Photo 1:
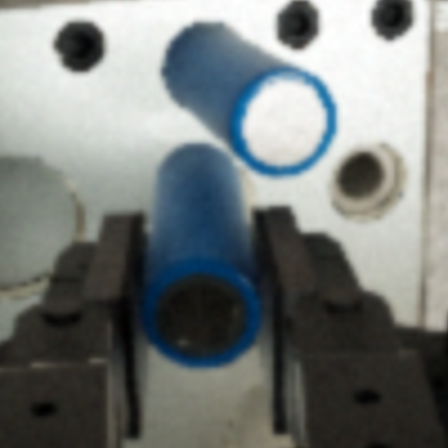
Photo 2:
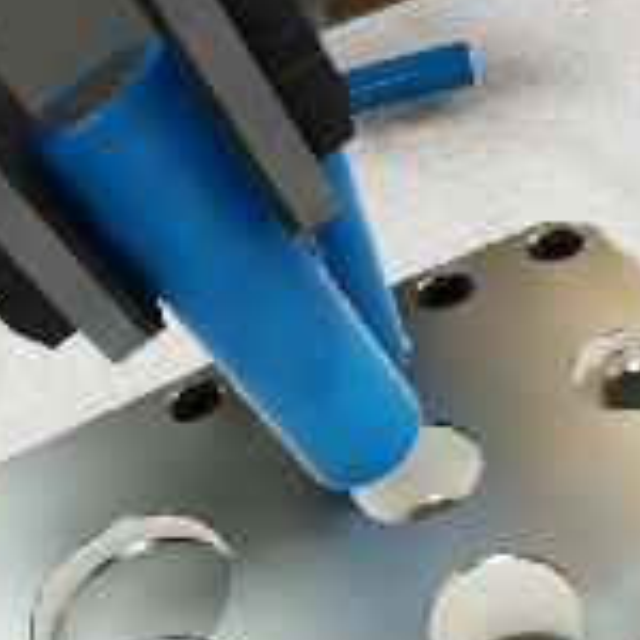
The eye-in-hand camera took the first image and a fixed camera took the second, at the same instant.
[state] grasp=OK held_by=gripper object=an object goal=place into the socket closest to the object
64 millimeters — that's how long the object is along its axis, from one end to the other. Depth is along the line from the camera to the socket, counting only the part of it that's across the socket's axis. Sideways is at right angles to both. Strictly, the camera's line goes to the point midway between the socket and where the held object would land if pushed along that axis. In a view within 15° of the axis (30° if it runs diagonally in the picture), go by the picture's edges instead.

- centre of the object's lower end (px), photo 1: (198, 182)
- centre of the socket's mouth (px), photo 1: (214, 204)
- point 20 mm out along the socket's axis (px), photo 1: (241, 236)
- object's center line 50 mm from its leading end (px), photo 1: (200, 279)
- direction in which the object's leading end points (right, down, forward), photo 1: [0.01, -0.35, 0.94]
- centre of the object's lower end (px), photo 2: (366, 438)
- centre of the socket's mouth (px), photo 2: (415, 470)
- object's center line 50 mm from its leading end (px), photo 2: (161, 177)
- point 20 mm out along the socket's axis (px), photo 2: (378, 361)
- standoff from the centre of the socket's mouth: 3.3 mm
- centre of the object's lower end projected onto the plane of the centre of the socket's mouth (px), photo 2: (372, 455)
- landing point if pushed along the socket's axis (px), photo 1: (194, 178)
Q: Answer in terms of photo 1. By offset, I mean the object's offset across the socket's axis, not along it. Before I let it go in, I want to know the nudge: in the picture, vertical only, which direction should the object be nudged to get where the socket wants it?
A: Down
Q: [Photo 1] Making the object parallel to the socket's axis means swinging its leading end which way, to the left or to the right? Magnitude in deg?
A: left, 14.0°
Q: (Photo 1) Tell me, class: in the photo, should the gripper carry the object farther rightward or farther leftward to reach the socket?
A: It should carry it farther rightward.
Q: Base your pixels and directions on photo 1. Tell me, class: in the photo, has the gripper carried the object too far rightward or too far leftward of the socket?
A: It has carried it too far leftward.
